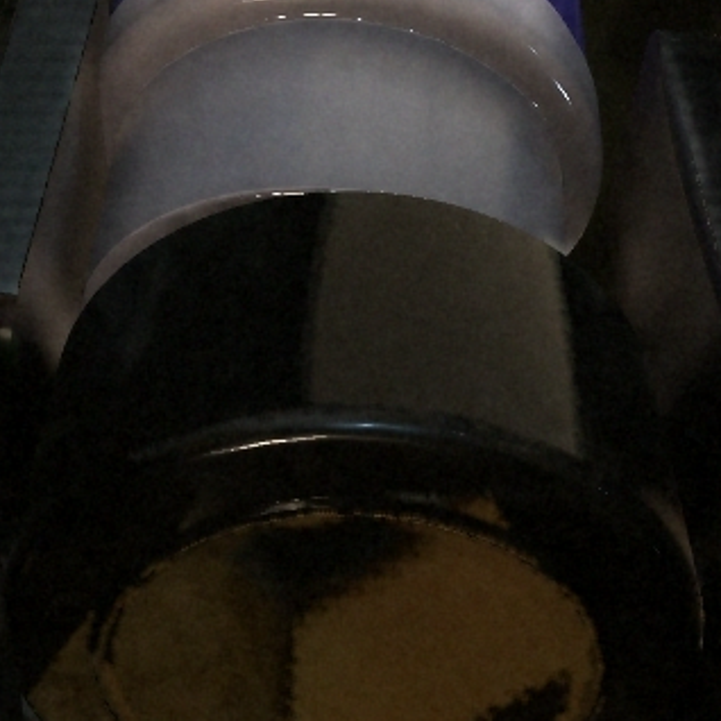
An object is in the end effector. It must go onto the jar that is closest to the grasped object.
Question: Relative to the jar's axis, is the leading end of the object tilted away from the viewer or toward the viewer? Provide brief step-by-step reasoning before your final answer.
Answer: If it were straight, the object would be seen about 58° from end-on
It's seen about 46° from end-on
Its rear end leans 58 - 46 = 12° toward the viewer, so its leading end points away from the viewer
=> Away
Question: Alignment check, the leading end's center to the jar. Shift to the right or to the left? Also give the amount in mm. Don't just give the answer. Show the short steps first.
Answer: Leading end at (355, 432), jar at (325, 361)
Gap along the axis ≈ 6.4 mm
Pushed straight on, it lands at (358, 362)
Its miss has a component of 33.2 px to the right
Scale that way ≈ 12.97 px/mm
Offset = 33.2 / 12.97 = 2.6 mm
=> Left, 2.6 mm
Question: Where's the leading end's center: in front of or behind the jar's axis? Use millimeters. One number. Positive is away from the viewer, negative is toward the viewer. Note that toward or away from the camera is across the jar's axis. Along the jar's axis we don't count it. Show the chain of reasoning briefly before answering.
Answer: Leading end at (355, 432), jar at (325, 361)
Gap along the axis ≈ 6.4 mm
Pushed straight on, it lands at (358, 362)
Its miss has a component of 1.1 px toward the viewer
Scale that way ≈ 7.52 px/mm
Offset = 1.1 / 7.52 = 0.1 mm
=> -0.1
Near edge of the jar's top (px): (331, 192)
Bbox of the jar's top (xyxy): [78, 195, 573, 486]
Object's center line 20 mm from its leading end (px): (349, 663)
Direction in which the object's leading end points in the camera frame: [0.01, -0.62, 0.78]
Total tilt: 12°
